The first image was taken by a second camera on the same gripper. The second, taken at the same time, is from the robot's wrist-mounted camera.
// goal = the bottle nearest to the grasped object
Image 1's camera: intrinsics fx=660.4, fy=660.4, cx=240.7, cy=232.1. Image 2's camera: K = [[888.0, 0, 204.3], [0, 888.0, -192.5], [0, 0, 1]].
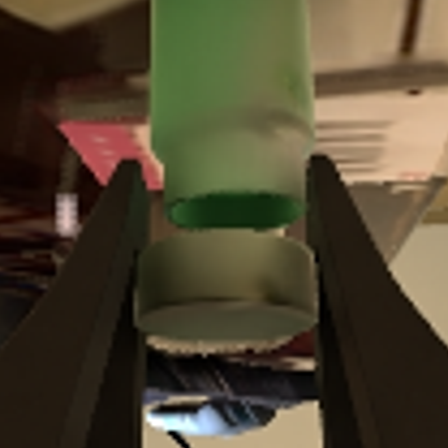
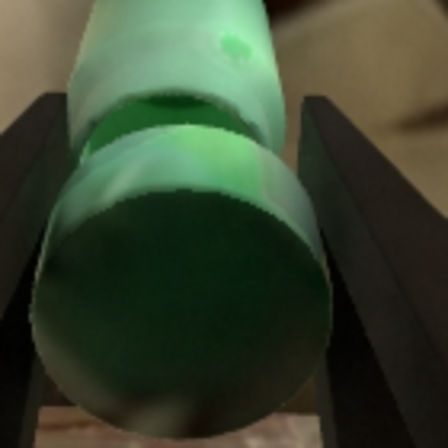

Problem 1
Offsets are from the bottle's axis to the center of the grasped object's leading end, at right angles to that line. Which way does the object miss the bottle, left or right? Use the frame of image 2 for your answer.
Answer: right
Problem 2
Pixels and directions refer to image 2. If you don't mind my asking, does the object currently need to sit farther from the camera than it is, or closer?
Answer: closer
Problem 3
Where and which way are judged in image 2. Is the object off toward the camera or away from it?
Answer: away
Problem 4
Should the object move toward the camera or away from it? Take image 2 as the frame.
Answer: toward
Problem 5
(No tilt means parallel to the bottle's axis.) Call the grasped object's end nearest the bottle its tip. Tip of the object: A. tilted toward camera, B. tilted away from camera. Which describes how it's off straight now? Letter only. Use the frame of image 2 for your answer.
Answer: A
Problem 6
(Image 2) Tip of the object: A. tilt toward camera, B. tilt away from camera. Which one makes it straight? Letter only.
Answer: B
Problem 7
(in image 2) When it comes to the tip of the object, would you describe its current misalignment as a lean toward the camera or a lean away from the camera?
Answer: Toward
